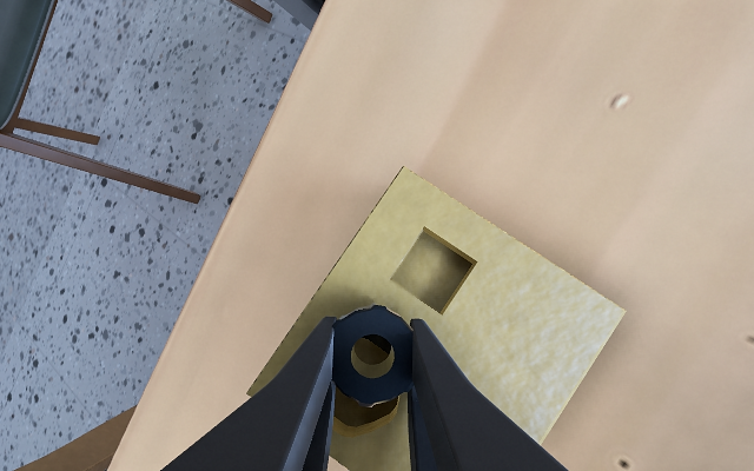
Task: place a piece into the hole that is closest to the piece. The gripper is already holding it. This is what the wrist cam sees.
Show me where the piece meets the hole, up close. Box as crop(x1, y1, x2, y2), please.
crop(190, 181, 480, 471)
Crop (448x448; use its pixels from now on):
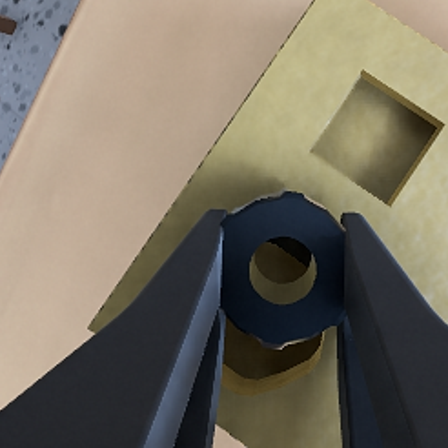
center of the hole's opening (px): x=254, y=317
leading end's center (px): x=282, y=254
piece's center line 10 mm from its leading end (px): x=282, y=263
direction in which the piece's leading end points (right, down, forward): [-0.01, 0.08, 1.00]
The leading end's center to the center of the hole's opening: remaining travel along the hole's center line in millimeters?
Unclear from nearly end-on: probably 0 to 12 mm. A look from the side would help.
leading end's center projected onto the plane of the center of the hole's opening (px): x=283, y=252
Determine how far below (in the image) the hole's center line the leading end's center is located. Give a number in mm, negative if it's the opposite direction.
-10.4
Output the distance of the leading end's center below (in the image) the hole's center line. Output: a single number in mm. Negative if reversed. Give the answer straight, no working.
-10.4
